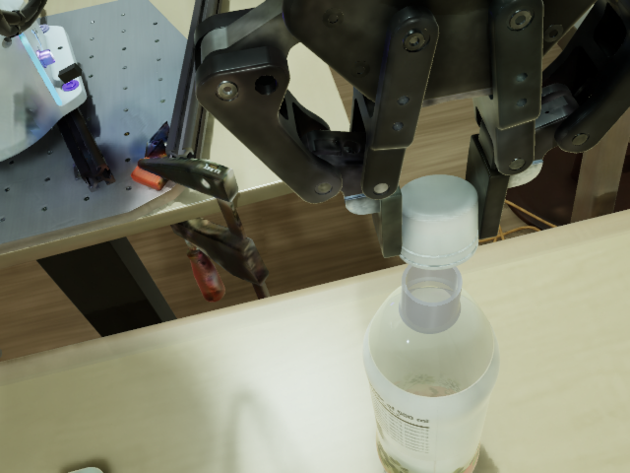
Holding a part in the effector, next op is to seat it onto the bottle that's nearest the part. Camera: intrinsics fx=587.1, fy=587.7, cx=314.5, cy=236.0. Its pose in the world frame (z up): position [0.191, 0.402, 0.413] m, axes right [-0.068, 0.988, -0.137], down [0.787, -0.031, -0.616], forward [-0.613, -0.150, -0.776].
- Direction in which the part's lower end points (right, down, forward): [0.16, 0.79, 0.60]
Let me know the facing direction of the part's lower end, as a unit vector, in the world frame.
[0.24, 0.05, -0.97]
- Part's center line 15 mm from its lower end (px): (435, 212)
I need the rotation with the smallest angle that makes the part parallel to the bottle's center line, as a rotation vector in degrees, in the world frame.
[-3, 14, 0]
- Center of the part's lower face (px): (436, 244)
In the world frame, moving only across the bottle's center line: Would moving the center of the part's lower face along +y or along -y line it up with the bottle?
-y
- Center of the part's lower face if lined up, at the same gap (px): (432, 248)
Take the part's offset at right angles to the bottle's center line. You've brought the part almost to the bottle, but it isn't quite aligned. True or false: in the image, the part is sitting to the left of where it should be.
False
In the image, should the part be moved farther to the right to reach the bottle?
No
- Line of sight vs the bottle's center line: 34°
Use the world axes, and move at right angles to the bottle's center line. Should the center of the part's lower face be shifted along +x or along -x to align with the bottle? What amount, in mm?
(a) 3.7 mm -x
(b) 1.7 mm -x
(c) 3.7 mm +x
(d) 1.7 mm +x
d
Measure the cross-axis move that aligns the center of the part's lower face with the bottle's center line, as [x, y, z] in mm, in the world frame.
[1.7, -1.5, 0.0]
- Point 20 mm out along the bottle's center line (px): (432, 251)
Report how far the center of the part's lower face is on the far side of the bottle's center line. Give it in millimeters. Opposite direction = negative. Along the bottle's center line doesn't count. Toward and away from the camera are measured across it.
1.8
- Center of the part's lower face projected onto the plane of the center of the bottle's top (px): (435, 276)
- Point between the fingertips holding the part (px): (432, 228)
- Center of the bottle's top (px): (431, 280)
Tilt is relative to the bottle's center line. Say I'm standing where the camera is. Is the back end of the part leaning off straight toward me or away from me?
Away
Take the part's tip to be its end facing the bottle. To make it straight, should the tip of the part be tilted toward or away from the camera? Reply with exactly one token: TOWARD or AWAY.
AWAY
